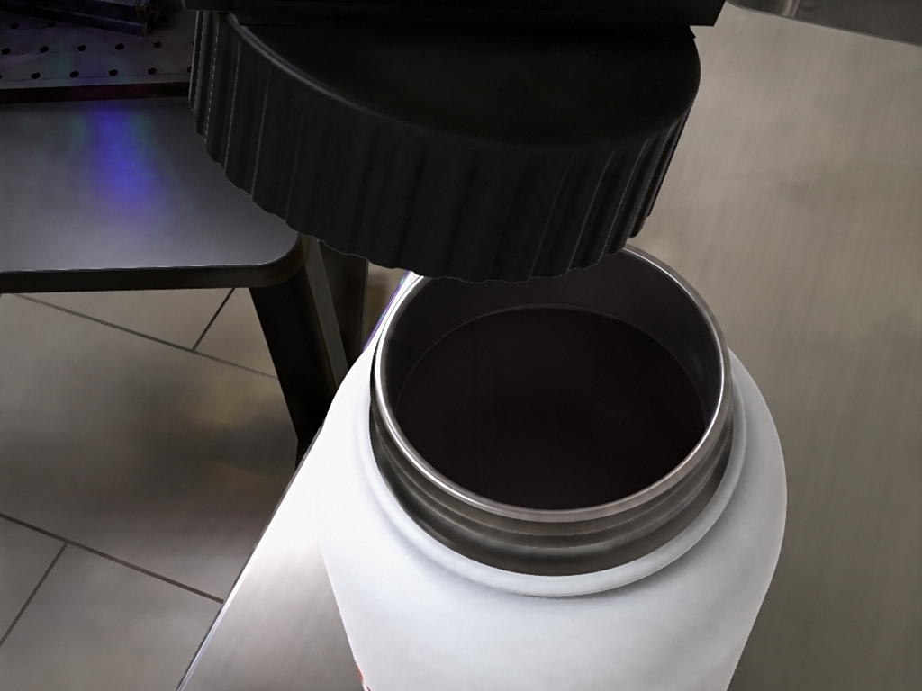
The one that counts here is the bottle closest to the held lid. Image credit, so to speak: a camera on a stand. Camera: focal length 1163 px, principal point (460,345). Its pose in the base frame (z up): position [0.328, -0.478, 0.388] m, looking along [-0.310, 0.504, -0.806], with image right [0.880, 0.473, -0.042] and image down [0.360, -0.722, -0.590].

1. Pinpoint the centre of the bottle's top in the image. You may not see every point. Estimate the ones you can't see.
(551,360)
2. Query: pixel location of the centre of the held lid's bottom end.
(430,126)
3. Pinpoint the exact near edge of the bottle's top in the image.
(561,521)
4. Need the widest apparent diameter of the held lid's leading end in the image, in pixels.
478 px
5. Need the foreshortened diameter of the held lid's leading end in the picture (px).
261 px
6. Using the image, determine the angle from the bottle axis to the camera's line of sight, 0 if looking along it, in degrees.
35°
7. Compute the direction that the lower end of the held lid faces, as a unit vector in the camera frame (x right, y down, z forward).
[-0.23, 0.70, 0.67]
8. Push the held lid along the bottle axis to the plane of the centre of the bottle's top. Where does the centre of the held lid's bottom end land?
(444,297)
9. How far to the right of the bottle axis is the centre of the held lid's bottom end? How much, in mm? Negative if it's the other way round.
-17.7
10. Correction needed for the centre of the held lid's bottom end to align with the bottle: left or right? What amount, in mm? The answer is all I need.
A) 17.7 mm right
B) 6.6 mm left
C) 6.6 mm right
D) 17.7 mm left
A
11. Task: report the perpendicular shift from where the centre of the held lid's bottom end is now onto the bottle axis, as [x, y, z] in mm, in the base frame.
[22.3, -3.8, 0.0]
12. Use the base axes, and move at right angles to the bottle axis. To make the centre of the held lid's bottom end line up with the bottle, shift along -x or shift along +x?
+x
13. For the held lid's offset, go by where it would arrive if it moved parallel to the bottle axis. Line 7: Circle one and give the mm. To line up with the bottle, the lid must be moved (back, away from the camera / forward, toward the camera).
Forward, toward the camera, 14.0 mm
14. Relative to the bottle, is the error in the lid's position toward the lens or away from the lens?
Away from the lens
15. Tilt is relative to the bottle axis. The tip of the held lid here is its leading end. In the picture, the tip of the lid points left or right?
left
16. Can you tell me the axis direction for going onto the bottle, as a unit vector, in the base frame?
[0.00, 0.00, -1.00]
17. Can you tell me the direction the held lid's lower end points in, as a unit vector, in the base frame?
[-0.16, -0.28, -0.95]
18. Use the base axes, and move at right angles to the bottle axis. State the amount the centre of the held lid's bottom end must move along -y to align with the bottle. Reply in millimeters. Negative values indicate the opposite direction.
3.8
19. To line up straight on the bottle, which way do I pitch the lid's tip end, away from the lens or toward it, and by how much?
Away from the lens, 10°
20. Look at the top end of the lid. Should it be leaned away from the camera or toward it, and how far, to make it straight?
Toward the camera, 10 degrees
